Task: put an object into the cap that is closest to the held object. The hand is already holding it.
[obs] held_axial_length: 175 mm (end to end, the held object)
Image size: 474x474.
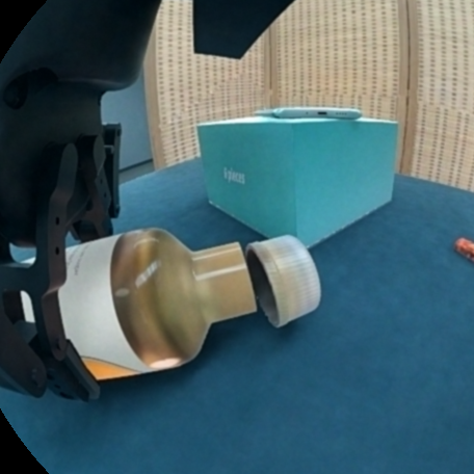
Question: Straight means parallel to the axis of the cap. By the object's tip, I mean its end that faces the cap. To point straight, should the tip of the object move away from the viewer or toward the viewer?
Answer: away
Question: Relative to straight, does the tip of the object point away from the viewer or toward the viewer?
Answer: toward
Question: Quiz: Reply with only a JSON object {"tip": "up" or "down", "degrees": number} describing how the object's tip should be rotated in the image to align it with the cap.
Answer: {"tip": "up", "degrees": 4}
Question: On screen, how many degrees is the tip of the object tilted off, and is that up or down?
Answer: 4°, down
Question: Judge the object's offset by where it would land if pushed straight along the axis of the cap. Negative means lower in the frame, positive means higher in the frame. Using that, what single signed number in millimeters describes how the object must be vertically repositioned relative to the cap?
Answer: -7 mm
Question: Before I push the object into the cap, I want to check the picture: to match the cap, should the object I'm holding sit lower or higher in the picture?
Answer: lower
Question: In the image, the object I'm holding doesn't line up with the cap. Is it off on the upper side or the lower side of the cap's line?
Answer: upper
